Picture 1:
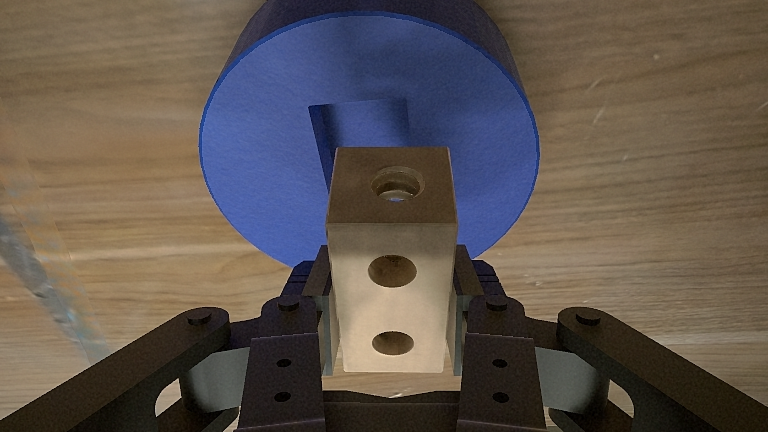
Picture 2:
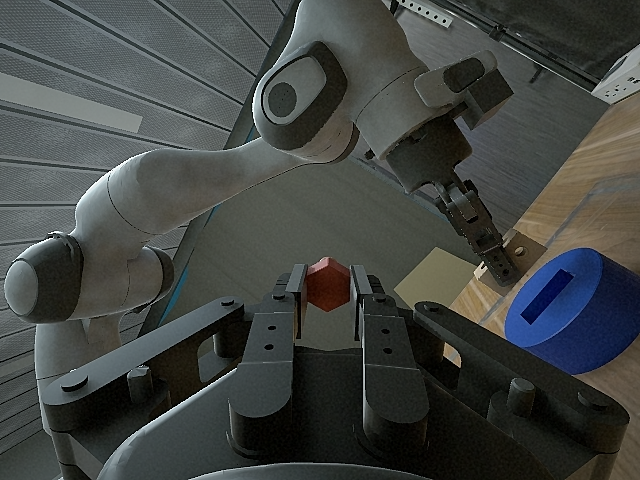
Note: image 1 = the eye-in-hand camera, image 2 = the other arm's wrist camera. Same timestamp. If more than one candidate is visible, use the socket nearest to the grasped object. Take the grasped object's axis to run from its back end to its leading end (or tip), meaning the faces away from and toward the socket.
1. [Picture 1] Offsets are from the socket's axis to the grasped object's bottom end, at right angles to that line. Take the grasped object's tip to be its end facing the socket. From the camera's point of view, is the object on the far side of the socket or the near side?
The near side

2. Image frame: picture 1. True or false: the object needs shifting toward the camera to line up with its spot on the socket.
False

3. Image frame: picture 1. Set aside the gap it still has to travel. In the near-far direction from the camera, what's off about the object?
It's too near the camera.

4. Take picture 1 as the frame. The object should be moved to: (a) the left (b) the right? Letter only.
a

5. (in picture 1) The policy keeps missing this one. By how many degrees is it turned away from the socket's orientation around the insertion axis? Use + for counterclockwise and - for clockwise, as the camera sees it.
-5.2°

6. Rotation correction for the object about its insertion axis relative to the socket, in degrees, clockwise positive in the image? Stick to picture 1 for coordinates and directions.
-5.2

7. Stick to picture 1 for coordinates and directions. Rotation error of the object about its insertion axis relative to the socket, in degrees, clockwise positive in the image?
+5.2
